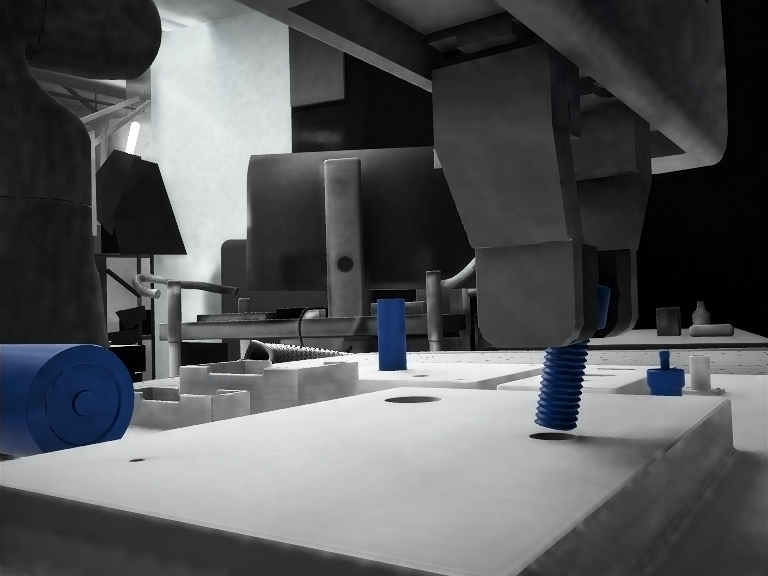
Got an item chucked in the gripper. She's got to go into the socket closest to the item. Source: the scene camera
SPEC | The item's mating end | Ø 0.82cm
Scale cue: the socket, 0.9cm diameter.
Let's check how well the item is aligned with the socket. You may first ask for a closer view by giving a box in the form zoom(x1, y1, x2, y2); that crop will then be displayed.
zoom(480, 310, 630, 460)
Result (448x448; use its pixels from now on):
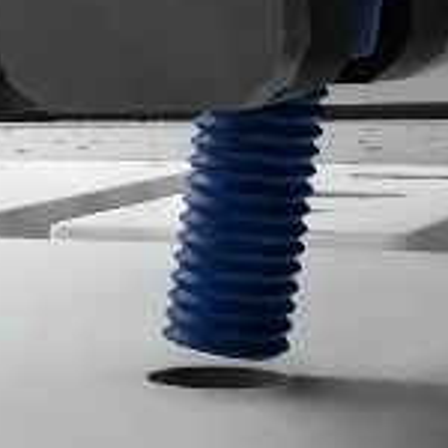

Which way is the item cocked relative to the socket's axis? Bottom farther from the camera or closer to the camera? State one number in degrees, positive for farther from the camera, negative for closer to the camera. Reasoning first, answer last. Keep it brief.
If it were straight, the item would be seen about 81° from end-on
It's seen about 77° from end-on
Its rear end leans 81 - 77 = 4° closer to the camera, so its bottom points farther from the camera
Final answer: 4

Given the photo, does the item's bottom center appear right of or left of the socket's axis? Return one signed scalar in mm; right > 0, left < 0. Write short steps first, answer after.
Bottom at [224, 344], socket at [218, 376]
Gap along the axis ≈ 2.1 mm
Pushed straight in, it lands at [225, 376]
Its miss has a component of 7.3 px right
Scale that way ≈ 15.57 px/mm
Offset = 7.3 / 15.57 = 0.5 mm
Final answer: 0.5

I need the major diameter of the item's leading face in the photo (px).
129

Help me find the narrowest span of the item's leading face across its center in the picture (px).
27

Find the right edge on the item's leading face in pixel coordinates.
[289, 355]

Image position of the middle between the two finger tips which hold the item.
[256, 110]

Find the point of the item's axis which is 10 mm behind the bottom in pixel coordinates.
[246, 195]

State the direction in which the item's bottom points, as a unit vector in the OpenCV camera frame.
[-0.13, 0.99, 0.07]

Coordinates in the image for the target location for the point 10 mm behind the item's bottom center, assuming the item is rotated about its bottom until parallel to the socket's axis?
[218, 192]

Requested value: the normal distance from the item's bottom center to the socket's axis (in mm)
0.5
